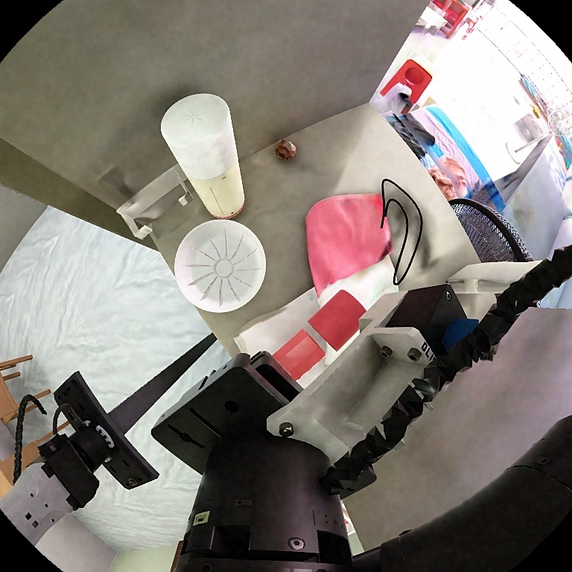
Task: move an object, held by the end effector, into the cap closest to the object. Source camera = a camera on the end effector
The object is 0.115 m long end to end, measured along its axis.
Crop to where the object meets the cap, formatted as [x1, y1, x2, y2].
[260, 280, 360, 380]
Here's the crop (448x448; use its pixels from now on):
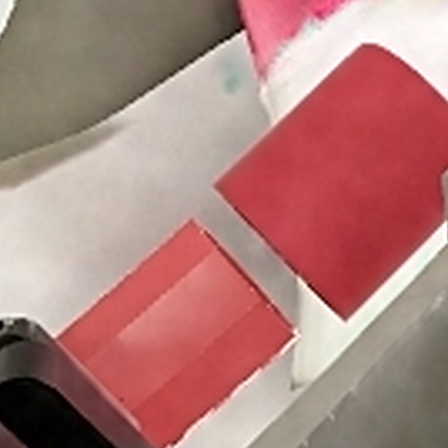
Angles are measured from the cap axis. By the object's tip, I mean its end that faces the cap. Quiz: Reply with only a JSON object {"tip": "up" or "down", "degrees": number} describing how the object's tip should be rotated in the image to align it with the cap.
{"tip": "up", "degrees": 2}
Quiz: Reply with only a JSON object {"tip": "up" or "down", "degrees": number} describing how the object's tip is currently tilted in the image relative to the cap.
{"tip": "down", "degrees": 2}
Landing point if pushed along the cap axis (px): (276, 250)
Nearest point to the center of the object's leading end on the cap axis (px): (250, 280)
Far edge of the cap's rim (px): (277, 254)
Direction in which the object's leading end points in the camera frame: [0.74, -0.67, 0.02]
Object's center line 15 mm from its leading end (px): (180, 336)
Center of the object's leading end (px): (247, 278)
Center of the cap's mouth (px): (278, 253)
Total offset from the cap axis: 5.7 mm
